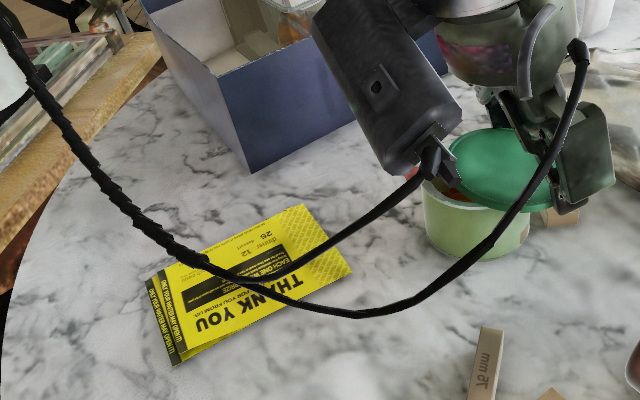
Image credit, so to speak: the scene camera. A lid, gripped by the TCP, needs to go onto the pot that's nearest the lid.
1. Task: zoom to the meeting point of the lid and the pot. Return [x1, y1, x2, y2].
[270, 0, 640, 370]
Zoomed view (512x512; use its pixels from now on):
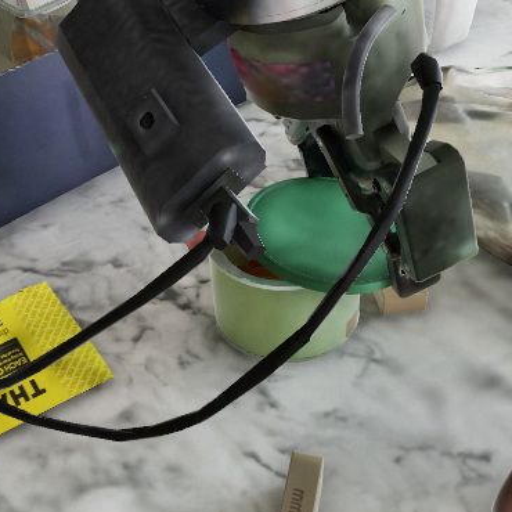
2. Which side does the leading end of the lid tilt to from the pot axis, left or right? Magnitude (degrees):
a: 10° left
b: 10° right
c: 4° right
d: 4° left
a
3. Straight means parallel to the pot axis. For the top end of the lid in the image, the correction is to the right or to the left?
left
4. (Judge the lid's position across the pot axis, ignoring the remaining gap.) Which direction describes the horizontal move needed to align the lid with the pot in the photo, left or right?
Left
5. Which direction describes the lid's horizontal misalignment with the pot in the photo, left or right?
Right
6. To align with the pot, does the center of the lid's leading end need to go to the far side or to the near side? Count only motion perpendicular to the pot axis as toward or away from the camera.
far side
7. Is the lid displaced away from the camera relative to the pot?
No
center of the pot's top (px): (284, 233)
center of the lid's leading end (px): (326, 235)
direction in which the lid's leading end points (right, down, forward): [0.02, 0.72, 0.69]
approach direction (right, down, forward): [0.20, 0.72, 0.66]
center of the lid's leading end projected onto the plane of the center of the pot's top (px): (326, 248)
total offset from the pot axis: 26 mm
